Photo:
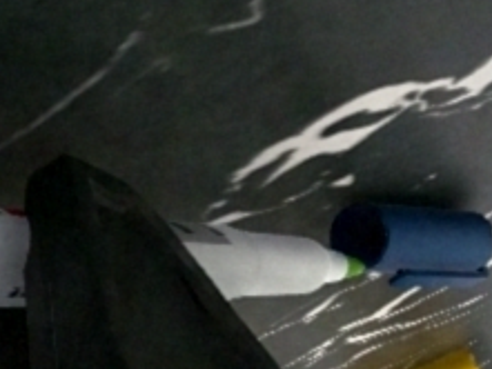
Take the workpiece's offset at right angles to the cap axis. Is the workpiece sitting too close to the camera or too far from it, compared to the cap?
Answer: Too close
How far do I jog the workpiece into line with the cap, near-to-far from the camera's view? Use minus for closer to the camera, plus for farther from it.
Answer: +2.0 mm
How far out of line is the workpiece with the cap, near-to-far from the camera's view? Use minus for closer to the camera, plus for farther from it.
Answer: -2.0 mm
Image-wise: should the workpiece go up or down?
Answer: Up
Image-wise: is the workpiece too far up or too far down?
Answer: Too far down
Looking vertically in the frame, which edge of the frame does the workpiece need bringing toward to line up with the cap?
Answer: The top edge
